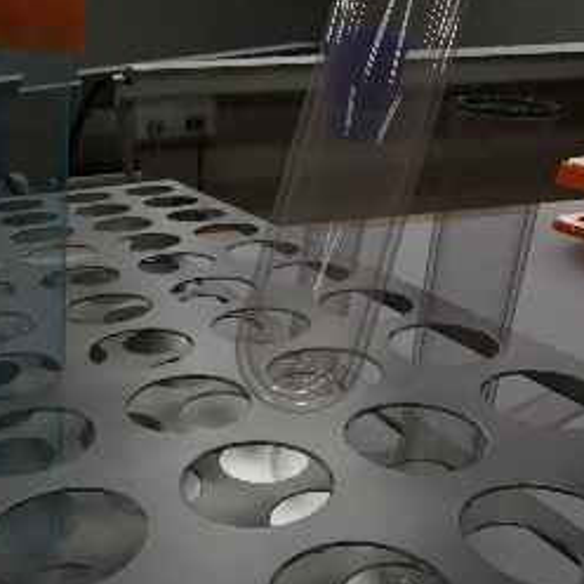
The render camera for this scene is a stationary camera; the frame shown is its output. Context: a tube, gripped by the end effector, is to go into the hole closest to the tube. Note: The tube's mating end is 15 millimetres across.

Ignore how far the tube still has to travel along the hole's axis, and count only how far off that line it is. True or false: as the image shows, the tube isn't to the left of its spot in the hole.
True
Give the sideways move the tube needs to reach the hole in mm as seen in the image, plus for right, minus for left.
-3.1 mm
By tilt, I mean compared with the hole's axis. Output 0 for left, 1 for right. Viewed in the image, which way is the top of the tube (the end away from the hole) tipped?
1
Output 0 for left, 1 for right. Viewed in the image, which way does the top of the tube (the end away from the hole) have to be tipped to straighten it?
0
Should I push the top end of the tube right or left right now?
Left
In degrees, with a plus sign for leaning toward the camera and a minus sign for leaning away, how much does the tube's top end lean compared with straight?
-24°
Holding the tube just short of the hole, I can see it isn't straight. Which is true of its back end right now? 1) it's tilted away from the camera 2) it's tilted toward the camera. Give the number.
1
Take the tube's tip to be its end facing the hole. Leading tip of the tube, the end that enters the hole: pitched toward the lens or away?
Toward the lens
